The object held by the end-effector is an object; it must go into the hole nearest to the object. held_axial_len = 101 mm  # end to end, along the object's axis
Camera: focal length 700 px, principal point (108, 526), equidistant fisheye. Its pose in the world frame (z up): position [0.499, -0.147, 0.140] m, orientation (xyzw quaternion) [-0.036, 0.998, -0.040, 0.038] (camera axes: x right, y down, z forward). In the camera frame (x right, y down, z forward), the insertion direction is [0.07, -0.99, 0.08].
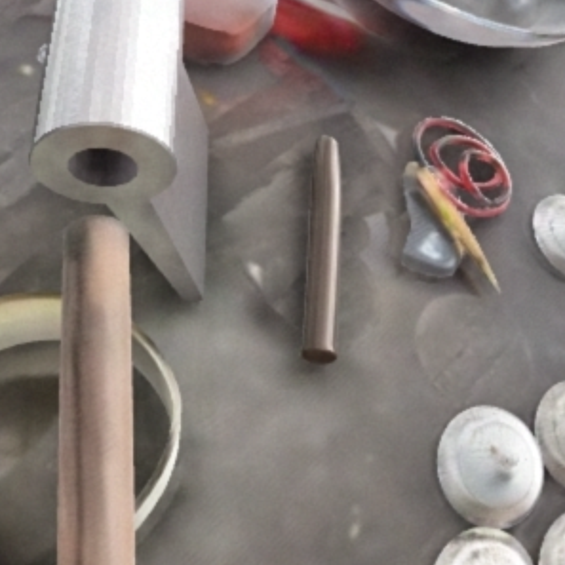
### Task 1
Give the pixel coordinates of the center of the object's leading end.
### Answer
(95, 233)
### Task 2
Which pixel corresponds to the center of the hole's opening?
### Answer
(102, 168)
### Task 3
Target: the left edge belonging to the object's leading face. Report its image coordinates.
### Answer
(62, 233)
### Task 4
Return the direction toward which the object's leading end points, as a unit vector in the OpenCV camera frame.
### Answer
[-0.01, -0.98, 0.21]
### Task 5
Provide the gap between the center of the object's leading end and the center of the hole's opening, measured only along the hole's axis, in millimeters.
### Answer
10 mm
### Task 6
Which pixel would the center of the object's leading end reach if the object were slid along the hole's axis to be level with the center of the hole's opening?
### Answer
(100, 185)
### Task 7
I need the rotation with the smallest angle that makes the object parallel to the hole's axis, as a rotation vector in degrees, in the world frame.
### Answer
[-7, 0, -5]
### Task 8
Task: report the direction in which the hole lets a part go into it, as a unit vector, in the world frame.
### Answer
[0.00, -1.00, 0.00]
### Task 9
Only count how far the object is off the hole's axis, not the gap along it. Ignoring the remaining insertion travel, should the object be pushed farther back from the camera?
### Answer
No.
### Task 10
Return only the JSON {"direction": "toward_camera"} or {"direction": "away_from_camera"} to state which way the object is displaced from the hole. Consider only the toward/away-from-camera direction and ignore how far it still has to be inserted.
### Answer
{"direction": "away_from_camera"}
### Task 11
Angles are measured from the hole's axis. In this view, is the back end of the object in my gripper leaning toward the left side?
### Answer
No
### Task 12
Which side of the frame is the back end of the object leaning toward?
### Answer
Right
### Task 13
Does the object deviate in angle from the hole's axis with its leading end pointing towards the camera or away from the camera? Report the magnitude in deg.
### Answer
Away, 8°
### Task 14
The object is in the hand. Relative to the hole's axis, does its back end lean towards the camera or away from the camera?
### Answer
Towards
